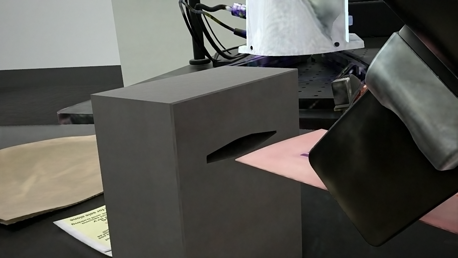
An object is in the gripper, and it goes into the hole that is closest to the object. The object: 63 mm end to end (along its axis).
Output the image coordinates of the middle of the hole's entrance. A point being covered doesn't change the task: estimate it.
(244, 144)

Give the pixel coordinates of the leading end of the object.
(281, 142)

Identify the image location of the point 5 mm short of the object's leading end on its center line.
(295, 146)

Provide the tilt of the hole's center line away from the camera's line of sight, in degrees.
54°

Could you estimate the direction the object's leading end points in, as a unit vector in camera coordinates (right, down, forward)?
[-0.66, -0.20, 0.73]

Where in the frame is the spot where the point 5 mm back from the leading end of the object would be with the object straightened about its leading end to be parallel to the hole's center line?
(297, 144)

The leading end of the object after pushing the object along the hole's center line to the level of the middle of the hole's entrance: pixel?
(217, 132)

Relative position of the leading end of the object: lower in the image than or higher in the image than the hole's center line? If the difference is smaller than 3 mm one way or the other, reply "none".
none

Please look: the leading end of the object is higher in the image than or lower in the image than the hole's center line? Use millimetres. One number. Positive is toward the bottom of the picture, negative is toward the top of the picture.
-2

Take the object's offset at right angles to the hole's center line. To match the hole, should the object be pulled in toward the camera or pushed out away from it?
Pushed out

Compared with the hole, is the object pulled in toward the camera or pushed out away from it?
Pulled in

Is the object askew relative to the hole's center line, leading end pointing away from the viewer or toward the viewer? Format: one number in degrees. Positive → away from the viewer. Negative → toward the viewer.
9

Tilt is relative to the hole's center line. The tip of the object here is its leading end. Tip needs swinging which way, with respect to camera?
Toward the camera.
